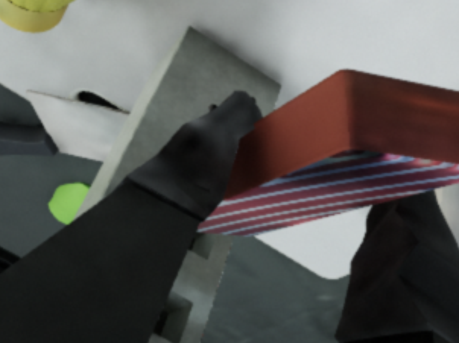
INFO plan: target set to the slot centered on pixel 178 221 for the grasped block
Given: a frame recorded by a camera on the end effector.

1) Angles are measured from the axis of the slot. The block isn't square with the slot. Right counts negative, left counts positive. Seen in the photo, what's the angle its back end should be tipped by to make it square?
-4.5°
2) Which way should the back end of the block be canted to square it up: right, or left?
It should be canted right.
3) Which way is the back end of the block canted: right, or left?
It's canted left.
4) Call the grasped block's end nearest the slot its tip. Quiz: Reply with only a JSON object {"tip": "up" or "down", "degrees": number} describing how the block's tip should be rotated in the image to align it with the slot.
{"tip": "down", "degrees": 9.1}
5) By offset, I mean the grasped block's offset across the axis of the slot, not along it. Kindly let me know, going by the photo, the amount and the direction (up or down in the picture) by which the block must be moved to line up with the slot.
Up, 9 mm
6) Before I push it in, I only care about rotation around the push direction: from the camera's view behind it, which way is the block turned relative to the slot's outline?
Counterclockwise
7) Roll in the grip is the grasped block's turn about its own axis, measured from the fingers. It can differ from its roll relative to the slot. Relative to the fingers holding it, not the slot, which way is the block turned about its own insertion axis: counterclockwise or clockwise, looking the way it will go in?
Counterclockwise
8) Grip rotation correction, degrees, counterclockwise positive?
-24.0°
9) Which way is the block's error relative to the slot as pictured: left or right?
Left
